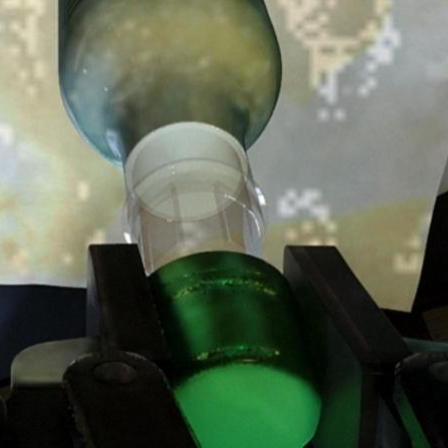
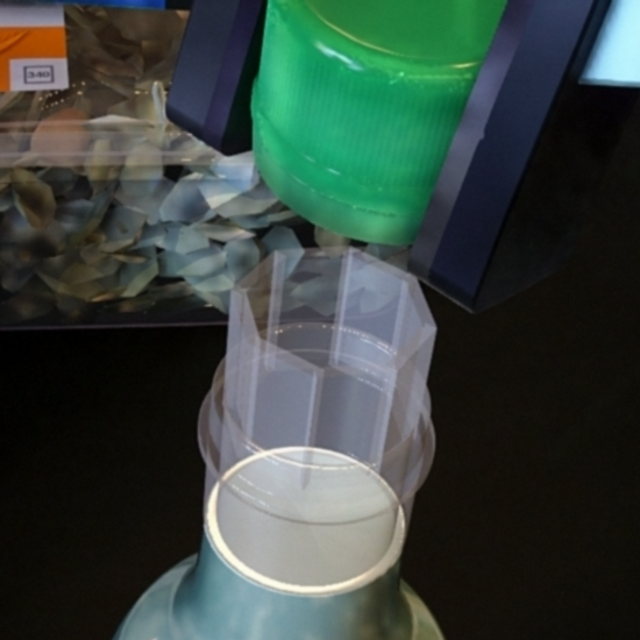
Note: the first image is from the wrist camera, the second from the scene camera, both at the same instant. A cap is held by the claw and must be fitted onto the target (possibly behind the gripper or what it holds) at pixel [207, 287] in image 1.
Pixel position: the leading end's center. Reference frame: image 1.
(209, 311)
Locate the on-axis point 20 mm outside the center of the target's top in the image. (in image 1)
(223, 380)
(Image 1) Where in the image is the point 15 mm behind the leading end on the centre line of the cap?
(229, 392)
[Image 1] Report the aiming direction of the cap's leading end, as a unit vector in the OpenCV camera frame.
[-0.02, -0.54, 0.84]
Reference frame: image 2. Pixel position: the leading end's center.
(380, 157)
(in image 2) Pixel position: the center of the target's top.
(336, 308)
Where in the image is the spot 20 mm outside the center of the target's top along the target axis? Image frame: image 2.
(357, 143)
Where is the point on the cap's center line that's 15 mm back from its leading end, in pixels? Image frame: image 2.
(404, 30)
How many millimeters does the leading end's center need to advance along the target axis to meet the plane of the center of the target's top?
14 mm
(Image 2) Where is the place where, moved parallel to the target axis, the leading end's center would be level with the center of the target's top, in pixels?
(365, 266)
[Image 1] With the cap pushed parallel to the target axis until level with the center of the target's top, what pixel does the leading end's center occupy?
(199, 251)
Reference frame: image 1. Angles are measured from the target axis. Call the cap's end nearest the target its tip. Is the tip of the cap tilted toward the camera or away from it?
toward
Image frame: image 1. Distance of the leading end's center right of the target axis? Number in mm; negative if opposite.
0
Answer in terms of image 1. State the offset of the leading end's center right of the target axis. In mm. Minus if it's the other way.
0
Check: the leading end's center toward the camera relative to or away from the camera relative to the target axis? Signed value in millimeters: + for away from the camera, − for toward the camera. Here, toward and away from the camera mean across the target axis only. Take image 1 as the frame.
-8
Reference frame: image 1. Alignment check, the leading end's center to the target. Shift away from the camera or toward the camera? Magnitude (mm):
Away, 8 mm
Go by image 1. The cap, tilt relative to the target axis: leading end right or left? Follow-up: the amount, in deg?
Left, 3°
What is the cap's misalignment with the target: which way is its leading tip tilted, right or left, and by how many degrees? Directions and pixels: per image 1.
Left, 3 degrees
